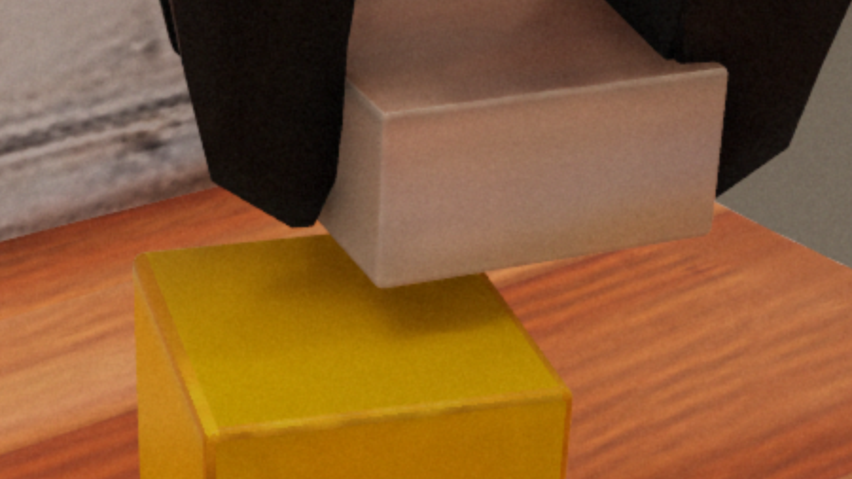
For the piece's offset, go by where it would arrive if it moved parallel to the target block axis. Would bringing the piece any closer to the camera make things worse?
No
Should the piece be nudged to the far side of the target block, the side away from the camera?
No
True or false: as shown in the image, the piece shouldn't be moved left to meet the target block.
False
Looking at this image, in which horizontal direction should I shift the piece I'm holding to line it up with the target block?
To the left.
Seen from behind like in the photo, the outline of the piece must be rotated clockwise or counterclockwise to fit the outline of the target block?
clockwise
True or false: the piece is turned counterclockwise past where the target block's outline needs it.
True
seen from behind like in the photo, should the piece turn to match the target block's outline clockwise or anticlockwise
clockwise
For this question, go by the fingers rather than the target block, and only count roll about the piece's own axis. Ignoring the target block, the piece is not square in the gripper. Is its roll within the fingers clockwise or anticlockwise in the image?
Anticlockwise
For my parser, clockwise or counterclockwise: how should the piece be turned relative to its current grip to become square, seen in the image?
clockwise
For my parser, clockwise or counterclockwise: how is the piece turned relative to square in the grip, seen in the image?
counterclockwise
